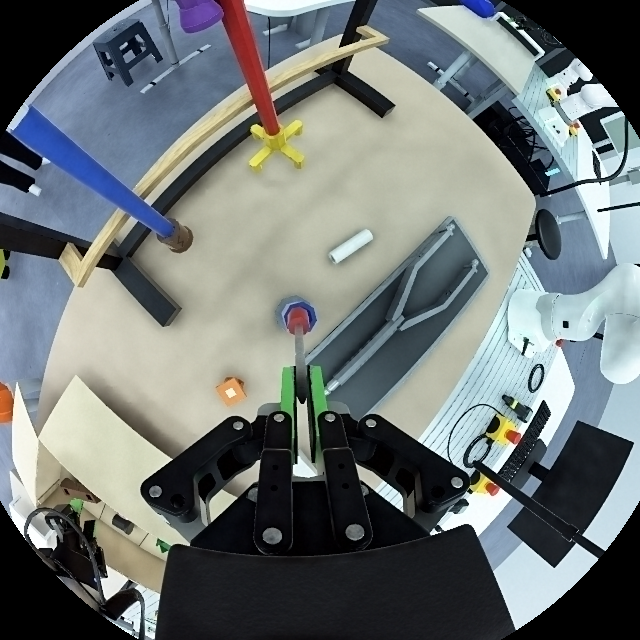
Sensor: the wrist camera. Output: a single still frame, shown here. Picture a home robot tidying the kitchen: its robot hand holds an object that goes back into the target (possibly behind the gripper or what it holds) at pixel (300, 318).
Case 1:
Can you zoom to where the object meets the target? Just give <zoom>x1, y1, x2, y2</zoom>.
<zoom>250, 270, 350, 370</zoom>
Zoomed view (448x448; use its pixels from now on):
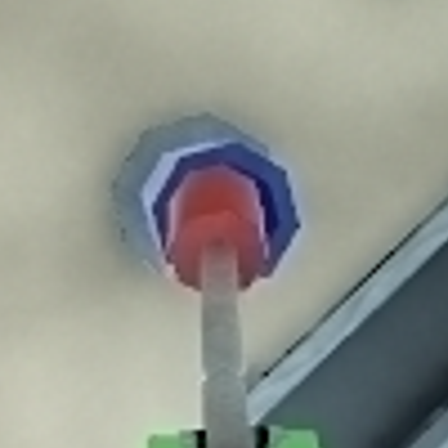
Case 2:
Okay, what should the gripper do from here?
Swing the object's back end 4° right and 23° toward the top of the picture, pivoting on its leading end. Shift the object 0.003 m right and 0.002 m toward the bottom of the picture. Then push it straight in.
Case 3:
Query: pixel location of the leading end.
(216, 206)
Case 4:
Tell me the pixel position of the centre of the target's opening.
(226, 216)
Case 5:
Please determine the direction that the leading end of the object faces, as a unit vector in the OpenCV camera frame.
[-0.09, -0.46, 0.88]
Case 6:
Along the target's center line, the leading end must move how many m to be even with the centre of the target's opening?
Can't tell exactly from nearly end-on: probably 0.000 to 0.012 m. A side view would help.
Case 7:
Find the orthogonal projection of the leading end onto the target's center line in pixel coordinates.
(229, 218)
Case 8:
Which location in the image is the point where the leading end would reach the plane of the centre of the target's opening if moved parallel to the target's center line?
(213, 204)
